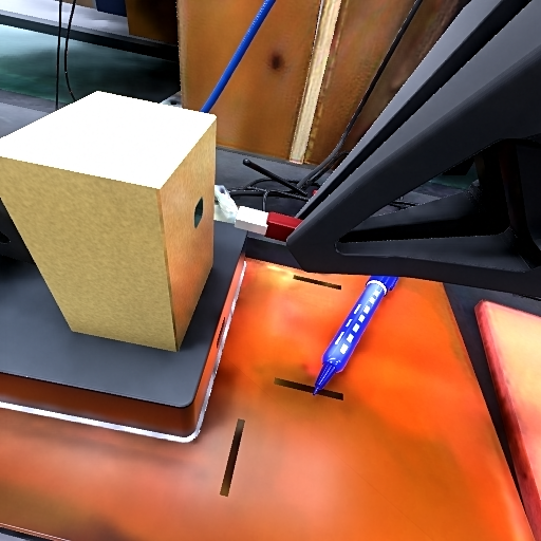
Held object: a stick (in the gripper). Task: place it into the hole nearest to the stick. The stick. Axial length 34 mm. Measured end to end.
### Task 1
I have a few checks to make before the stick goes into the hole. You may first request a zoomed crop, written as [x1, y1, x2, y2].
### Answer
[190, 140, 330, 280]
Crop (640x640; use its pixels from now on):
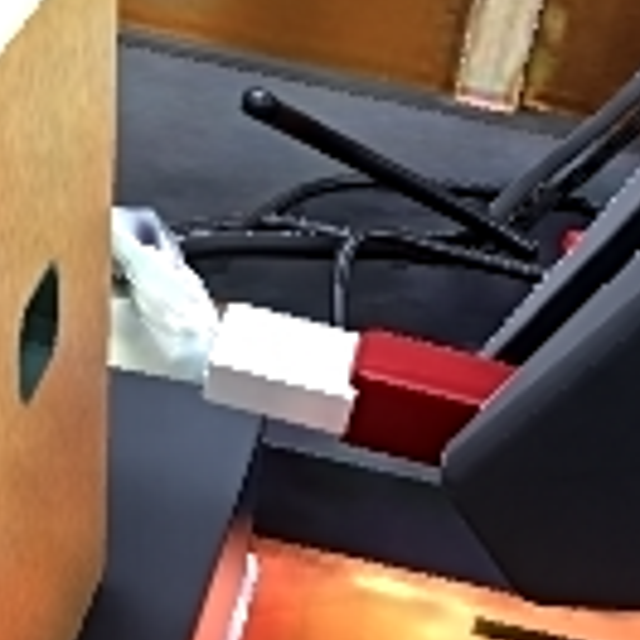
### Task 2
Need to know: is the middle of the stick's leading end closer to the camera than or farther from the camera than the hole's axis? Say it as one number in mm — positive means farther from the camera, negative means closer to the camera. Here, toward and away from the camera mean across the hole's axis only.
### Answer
2.0
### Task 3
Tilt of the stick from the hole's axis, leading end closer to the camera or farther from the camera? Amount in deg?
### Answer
2° closer
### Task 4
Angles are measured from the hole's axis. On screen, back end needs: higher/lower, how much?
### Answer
Higher, 3°
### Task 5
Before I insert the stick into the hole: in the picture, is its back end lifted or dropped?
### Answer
Dropped
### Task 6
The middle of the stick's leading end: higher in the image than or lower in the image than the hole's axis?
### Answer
Higher
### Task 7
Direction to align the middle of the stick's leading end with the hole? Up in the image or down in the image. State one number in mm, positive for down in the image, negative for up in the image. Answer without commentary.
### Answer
1.3
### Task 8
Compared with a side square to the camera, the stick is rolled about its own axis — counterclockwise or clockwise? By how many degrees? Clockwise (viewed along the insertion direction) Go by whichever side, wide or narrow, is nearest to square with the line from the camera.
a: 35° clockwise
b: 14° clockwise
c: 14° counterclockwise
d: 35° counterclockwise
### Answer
d
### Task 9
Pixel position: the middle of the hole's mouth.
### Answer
(39, 332)
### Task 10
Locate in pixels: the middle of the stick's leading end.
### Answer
(215, 349)
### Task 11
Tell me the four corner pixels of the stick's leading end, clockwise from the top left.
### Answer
(230, 299), (223, 340), (200, 401), (207, 359)
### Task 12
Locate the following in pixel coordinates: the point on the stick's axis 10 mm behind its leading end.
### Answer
(351, 384)
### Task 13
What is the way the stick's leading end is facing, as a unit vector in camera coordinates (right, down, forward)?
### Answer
[-0.97, -0.24, -0.05]
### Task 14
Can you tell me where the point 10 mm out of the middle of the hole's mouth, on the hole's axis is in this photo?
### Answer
(179, 361)
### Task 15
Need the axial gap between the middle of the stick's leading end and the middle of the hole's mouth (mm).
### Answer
12.1
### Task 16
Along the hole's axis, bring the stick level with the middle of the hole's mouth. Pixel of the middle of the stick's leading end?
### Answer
(49, 316)
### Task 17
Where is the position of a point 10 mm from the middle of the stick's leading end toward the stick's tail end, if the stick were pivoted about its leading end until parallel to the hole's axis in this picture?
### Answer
(352, 377)
